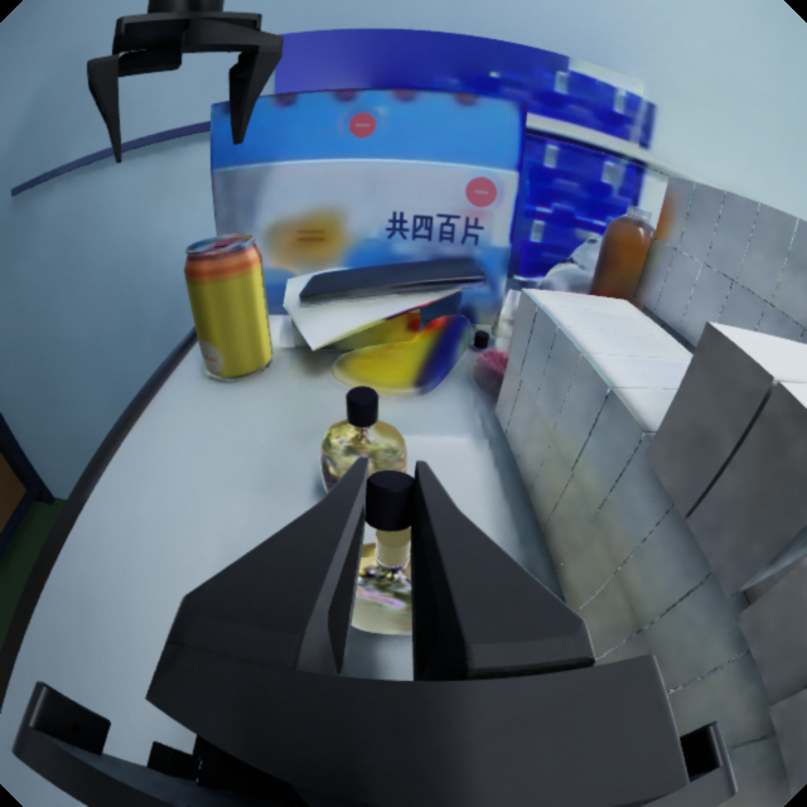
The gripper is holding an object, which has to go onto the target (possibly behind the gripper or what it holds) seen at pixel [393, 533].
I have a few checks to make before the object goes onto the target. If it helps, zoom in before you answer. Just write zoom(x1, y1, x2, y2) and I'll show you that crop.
zoom(330, 450, 460, 580)
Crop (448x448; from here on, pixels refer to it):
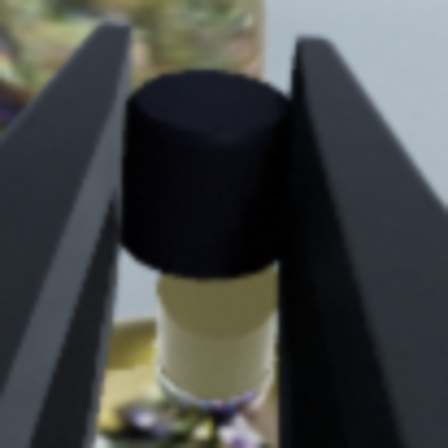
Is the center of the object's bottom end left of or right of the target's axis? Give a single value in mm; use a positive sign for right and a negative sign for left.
-1.7
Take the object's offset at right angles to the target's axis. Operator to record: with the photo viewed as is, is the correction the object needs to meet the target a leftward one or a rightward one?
Rightward
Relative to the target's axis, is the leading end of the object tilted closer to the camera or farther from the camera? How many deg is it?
Closer, 24°
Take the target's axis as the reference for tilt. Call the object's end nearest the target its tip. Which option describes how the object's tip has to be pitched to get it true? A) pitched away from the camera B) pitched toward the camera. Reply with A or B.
A
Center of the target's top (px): (219, 286)
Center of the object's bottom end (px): (202, 241)
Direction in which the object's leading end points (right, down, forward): [-0.07, 0.97, 0.22]
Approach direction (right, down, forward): [-0.05, 0.80, 0.60]
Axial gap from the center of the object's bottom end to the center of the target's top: 6.7 mm
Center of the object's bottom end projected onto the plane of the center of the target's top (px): (201, 282)
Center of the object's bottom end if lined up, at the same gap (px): (221, 245)
